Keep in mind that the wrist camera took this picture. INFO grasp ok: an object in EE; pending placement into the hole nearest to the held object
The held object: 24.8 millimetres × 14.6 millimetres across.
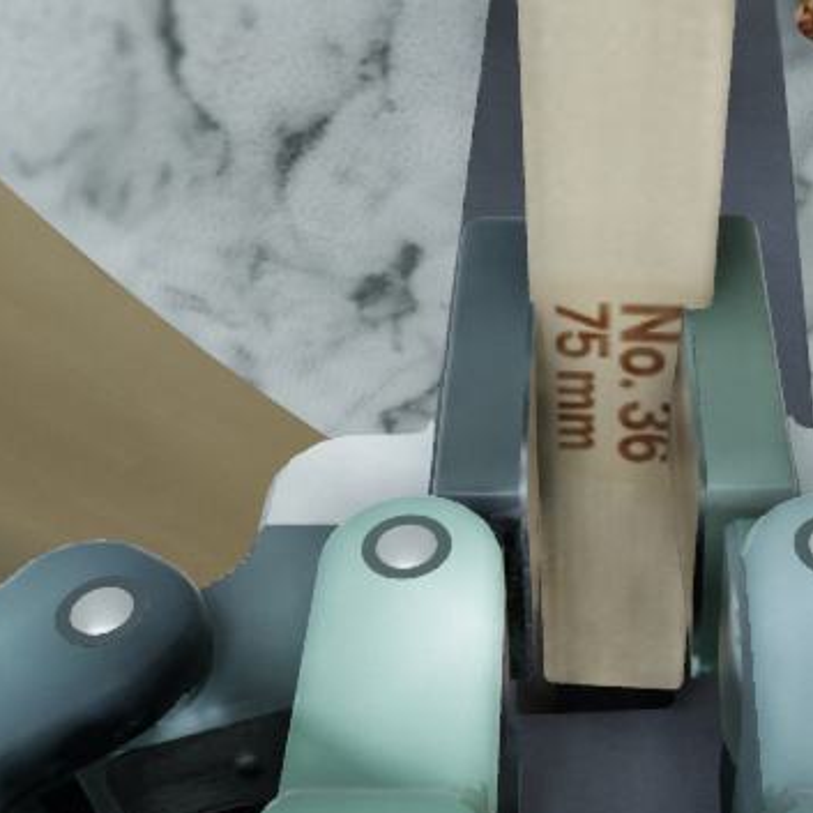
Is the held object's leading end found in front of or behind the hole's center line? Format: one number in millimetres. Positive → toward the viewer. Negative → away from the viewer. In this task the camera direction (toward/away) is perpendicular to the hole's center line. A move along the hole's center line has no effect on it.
3.7
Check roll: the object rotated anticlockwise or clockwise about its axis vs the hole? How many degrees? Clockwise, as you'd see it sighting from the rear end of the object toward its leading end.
1° clockwise
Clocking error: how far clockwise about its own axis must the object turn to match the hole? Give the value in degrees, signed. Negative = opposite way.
-1
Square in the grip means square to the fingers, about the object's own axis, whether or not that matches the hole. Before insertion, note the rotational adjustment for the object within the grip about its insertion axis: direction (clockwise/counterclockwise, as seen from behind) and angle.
Counterclockwise, 4°
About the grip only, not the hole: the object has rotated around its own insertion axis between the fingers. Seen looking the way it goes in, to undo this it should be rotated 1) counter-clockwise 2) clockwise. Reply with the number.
1
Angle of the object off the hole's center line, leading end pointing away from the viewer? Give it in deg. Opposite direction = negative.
-7
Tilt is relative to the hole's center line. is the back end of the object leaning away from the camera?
yes
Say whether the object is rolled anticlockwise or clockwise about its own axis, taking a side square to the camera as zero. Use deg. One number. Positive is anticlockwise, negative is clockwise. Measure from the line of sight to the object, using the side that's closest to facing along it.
-2
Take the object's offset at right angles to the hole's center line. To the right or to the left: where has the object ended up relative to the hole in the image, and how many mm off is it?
To the right, 2.4 mm
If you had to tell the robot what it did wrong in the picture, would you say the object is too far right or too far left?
I'd say it's too far right.
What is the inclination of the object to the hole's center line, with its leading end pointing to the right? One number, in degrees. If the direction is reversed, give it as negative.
-11
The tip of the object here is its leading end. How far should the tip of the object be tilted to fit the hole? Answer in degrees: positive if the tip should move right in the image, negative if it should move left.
+11°
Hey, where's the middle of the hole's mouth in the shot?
(597, 604)
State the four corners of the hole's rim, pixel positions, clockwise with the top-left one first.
(528, 512), (674, 501), (675, 708), (513, 715)
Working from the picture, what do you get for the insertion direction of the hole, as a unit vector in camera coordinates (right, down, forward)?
[0.20, 0.57, 0.80]
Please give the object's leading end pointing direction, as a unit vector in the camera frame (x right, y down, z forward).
[0.03, 0.70, 0.71]
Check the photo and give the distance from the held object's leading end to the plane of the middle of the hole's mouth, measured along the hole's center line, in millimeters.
4.4
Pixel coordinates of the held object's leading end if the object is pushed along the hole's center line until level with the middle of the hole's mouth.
(624, 624)
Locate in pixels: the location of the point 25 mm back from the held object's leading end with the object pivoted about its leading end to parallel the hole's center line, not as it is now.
(580, 463)
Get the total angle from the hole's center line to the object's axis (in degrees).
13
